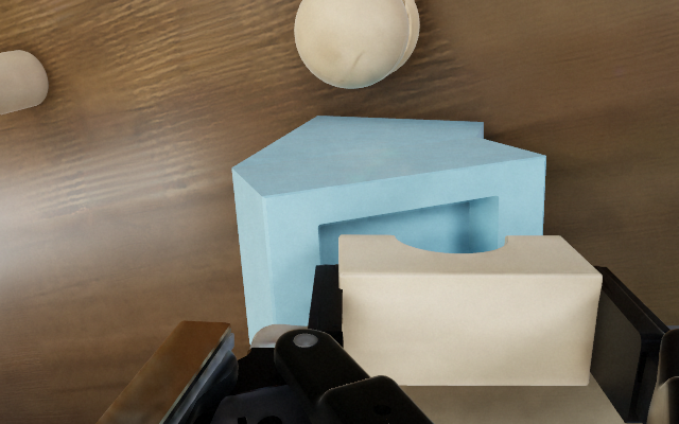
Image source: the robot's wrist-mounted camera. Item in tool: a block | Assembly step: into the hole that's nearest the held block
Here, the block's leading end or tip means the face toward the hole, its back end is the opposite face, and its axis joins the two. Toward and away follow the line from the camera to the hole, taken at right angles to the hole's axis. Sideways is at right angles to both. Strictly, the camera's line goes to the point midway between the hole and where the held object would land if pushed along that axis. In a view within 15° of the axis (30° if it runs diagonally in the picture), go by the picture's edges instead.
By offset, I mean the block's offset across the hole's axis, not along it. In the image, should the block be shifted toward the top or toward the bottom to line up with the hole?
Toward the top
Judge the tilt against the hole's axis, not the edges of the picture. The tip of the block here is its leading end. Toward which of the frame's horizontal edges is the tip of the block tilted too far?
Toward the top edge
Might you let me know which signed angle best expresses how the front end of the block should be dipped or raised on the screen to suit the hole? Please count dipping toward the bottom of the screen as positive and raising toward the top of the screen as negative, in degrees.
+12.8°
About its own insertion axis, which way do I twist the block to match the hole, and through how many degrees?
Counterclockwise, through 3.4 degrees.
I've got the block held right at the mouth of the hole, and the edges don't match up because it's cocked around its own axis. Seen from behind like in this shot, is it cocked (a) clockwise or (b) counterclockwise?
a
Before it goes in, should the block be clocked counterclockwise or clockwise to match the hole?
counterclockwise
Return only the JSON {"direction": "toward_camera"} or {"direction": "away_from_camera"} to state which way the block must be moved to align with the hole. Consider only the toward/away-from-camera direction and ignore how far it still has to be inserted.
{"direction": "away_from_camera"}
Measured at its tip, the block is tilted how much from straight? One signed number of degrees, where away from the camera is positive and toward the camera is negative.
+16.1°
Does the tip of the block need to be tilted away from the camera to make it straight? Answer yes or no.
no
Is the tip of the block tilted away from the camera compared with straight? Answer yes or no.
yes
